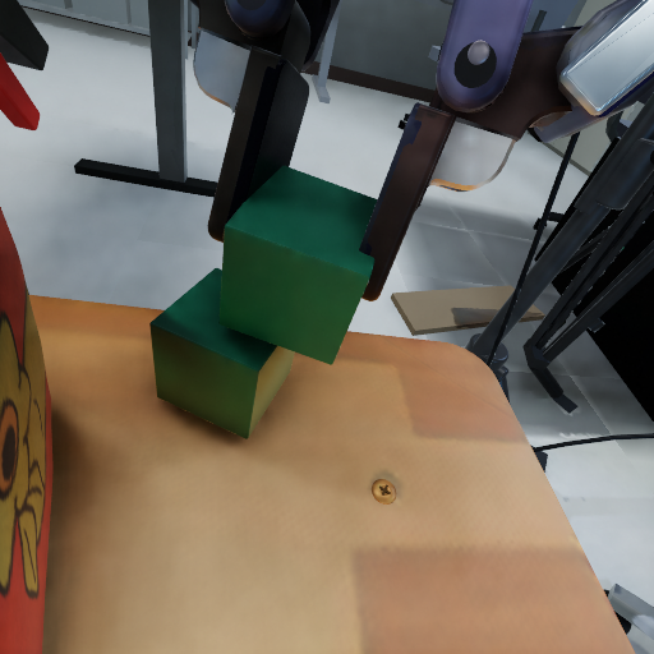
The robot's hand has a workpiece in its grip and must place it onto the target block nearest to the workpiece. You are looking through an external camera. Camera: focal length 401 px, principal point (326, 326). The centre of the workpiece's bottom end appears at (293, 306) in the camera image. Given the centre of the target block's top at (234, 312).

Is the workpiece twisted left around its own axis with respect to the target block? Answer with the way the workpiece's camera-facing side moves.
No

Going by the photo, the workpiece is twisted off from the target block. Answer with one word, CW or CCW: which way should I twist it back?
CW

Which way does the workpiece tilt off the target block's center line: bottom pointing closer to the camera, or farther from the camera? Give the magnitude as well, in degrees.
Farther, 7 degrees

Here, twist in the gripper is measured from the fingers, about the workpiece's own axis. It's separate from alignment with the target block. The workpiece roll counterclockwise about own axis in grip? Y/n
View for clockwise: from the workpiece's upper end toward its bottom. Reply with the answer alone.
Yes

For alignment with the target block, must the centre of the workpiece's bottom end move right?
No

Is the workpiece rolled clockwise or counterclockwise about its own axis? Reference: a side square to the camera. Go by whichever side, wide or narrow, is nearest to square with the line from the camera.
Clockwise

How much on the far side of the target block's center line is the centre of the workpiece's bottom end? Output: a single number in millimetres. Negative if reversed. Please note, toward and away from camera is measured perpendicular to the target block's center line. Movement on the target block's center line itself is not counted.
3

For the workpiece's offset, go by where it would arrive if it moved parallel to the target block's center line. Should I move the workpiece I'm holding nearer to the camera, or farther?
I should move it nearer.

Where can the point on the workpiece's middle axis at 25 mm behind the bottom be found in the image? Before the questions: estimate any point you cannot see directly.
(313, 229)

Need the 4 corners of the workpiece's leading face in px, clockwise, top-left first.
(261, 255), (356, 290), (332, 366), (217, 325)

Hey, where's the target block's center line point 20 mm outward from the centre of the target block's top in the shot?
(240, 246)

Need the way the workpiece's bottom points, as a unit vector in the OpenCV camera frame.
[-0.23, 0.64, 0.73]

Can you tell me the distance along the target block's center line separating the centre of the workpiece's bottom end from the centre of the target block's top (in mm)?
3 mm

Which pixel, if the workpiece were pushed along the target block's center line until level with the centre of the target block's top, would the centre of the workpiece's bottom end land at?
(291, 315)
